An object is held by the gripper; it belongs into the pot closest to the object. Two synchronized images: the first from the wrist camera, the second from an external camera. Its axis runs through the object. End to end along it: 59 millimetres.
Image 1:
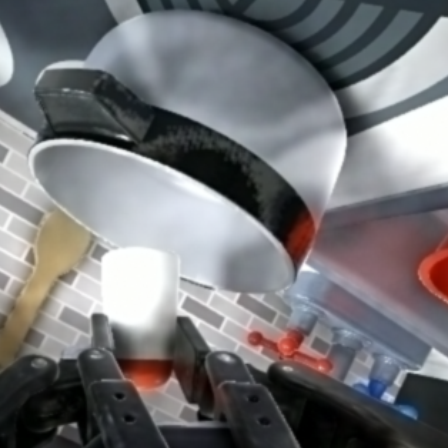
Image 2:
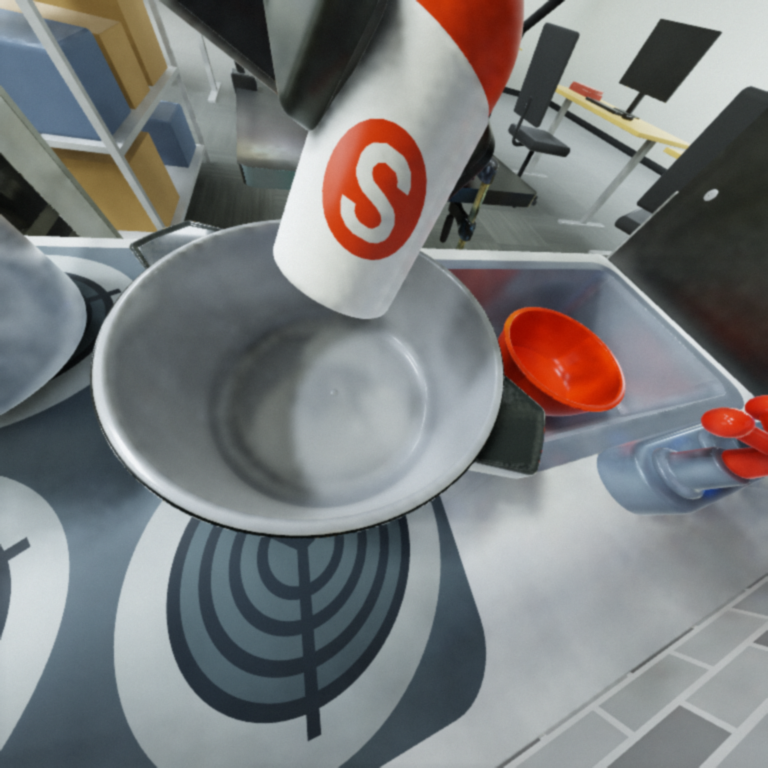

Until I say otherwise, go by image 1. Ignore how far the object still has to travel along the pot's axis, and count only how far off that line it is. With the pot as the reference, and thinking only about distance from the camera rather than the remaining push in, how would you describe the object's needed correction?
Further from the camera

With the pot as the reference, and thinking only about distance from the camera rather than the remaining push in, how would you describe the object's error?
Closer to the camera than the target

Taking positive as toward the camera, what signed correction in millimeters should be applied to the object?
-1.3 mm

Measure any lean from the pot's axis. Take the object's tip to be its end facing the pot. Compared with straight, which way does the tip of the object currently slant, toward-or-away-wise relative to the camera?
Away from the camera

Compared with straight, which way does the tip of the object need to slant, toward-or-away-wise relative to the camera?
Toward the camera

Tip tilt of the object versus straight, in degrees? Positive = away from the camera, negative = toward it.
+3.2°

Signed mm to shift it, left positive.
1.0 mm

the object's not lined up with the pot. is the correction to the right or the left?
to the left

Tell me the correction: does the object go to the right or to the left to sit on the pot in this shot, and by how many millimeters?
To the left, 1.0 millimeters

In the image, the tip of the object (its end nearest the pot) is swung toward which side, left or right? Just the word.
left

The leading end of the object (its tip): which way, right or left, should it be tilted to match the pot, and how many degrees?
Right, 26.0°
